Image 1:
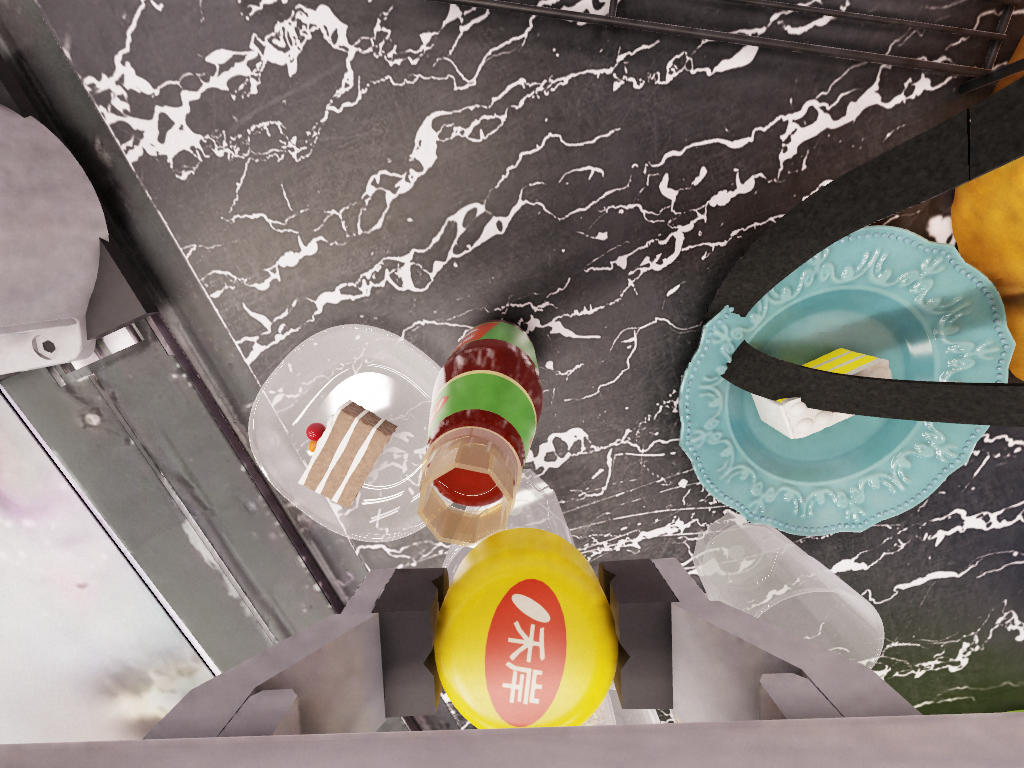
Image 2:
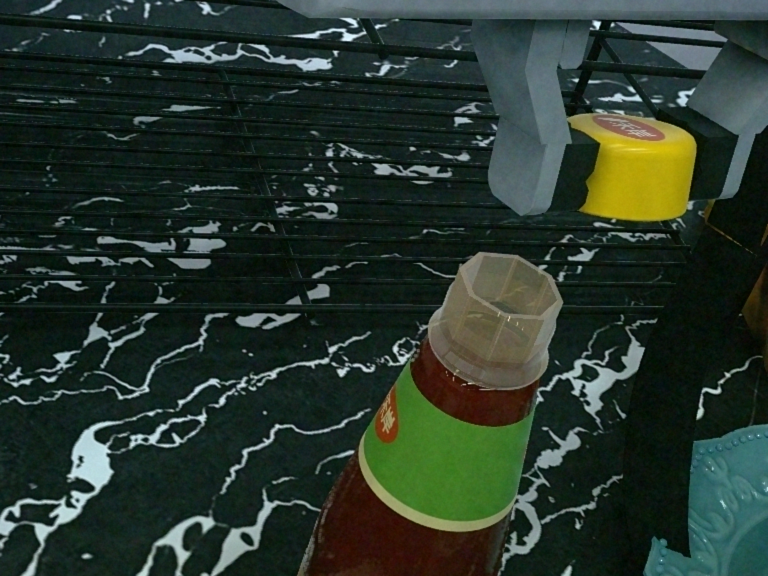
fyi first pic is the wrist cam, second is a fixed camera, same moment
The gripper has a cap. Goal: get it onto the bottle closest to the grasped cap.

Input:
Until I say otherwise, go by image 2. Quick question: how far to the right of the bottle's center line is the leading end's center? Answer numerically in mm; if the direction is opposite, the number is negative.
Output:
+15
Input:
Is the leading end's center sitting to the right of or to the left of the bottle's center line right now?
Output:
right
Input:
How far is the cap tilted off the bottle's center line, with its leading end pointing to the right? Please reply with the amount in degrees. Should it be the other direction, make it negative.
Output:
+13.9
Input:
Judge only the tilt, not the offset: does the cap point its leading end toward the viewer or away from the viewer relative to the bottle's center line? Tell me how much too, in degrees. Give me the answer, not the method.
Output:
toward, 14.6°
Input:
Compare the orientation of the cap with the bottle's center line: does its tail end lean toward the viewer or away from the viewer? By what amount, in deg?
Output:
away, 14.6°
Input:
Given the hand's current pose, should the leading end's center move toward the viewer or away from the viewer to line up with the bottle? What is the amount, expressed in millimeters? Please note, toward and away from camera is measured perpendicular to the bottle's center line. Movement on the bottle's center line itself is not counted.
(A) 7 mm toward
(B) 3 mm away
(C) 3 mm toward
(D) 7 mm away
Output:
A
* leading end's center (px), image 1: (525, 605)
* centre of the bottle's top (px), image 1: (464, 506)
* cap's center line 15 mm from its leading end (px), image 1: (525, 645)
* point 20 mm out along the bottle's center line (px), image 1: (453, 556)
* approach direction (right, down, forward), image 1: [0.01, -0.27, 0.96]
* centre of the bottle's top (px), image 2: (511, 285)
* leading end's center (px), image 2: (616, 200)
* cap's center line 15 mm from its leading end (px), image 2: (626, 136)
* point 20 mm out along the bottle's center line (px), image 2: (538, 217)
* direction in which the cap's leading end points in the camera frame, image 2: [-0.09, 0.94, 0.34]
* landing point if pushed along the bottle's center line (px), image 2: (575, 294)
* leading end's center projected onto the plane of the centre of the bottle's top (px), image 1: (523, 524)
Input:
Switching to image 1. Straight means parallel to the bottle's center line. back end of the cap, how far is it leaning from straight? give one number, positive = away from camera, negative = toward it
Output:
-19.9°
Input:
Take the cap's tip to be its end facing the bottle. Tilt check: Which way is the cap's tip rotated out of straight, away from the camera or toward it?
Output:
The tip is rotated 19.9° away from the camera.
